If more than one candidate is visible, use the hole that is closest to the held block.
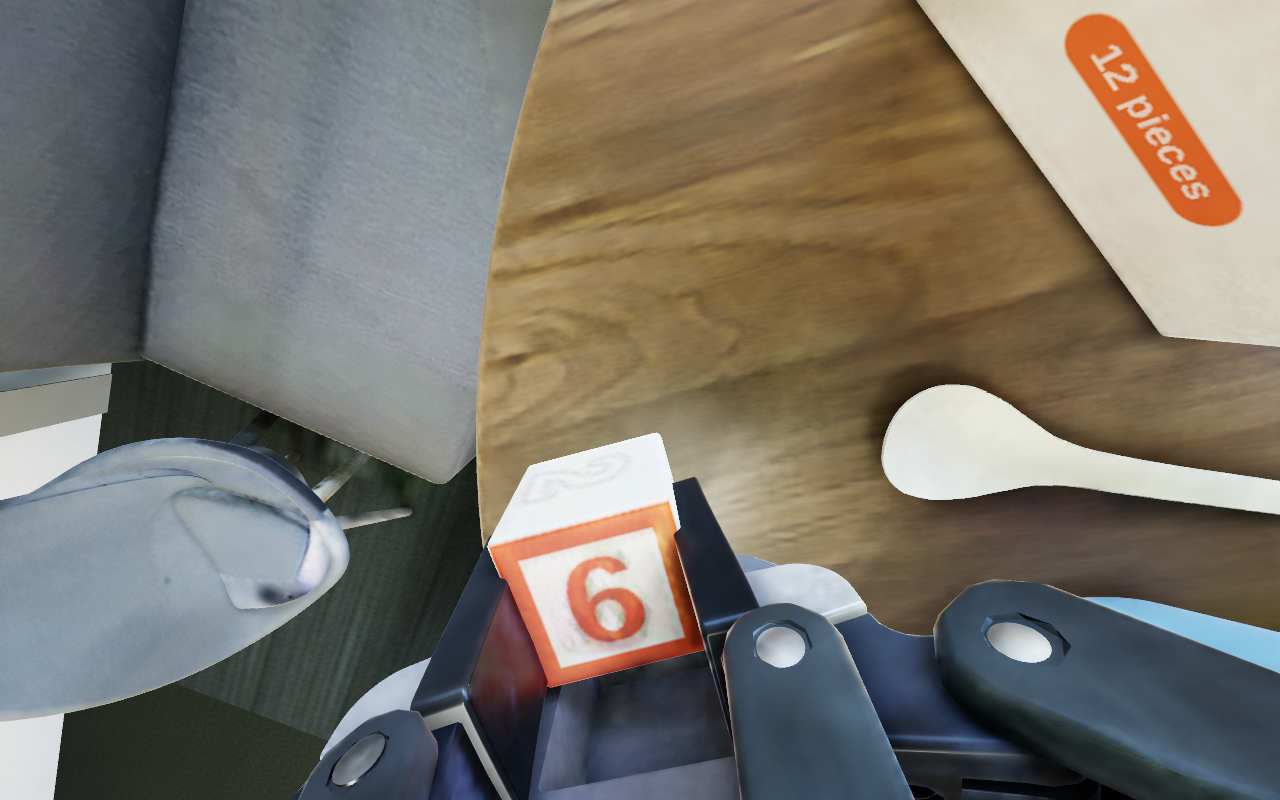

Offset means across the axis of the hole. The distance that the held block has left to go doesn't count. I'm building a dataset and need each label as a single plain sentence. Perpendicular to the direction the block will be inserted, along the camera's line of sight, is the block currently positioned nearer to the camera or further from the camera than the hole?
It is positioned further from the camera.

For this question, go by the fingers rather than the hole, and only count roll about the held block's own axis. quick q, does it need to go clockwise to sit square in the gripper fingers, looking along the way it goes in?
no

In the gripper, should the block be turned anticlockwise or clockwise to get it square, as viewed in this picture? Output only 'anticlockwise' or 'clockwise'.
anticlockwise

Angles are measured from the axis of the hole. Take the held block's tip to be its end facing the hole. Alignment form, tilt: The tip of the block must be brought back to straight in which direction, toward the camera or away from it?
The tip must be brought back 2° toward the camera.

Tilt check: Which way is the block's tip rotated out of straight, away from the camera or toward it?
The tip is rotated 2° away from the camera.

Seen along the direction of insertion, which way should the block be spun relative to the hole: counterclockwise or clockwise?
It should be spun clockwise.
